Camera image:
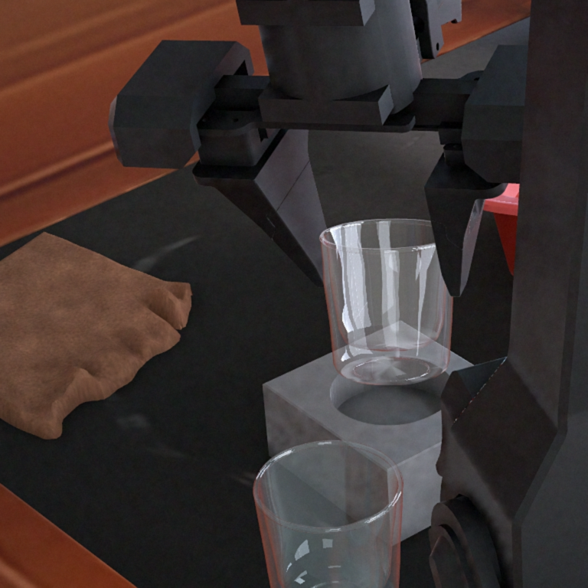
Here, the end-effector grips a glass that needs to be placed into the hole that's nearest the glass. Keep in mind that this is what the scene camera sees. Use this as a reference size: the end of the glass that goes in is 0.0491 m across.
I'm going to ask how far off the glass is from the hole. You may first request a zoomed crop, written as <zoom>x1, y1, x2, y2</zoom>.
<zoom>180, 200, 500, 520</zoom>
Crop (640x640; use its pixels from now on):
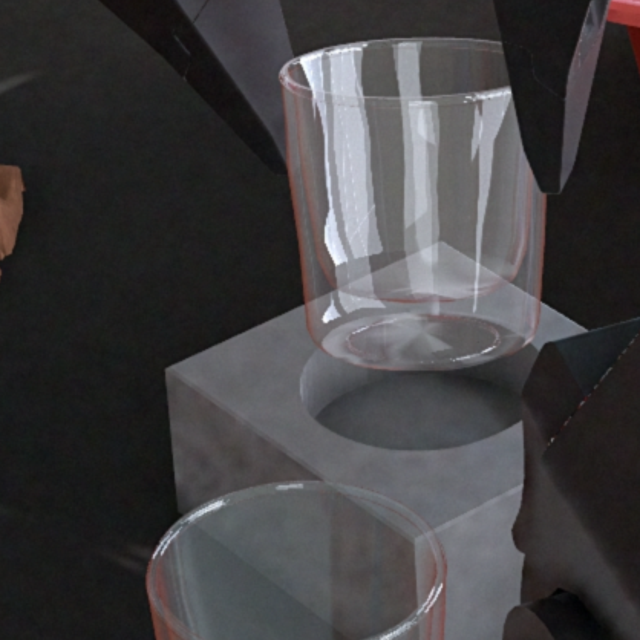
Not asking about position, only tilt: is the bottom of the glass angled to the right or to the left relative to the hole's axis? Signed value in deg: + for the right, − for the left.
-1.2
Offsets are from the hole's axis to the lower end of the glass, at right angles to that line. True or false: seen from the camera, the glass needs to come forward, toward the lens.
True
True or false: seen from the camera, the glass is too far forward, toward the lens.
False
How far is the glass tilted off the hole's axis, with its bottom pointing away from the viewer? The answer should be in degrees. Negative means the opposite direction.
-16.3
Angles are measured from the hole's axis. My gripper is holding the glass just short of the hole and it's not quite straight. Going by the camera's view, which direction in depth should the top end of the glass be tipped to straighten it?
Toward the camera
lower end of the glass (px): [423, 342]
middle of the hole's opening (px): [423, 380]
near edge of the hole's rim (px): [427, 451]
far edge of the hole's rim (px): [419, 312]
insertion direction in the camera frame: [0.07, 0.86, 0.51]
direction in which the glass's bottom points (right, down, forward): [0.04, 0.97, 0.25]
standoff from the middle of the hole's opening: 8.4 mm
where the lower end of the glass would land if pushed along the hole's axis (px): [425, 376]
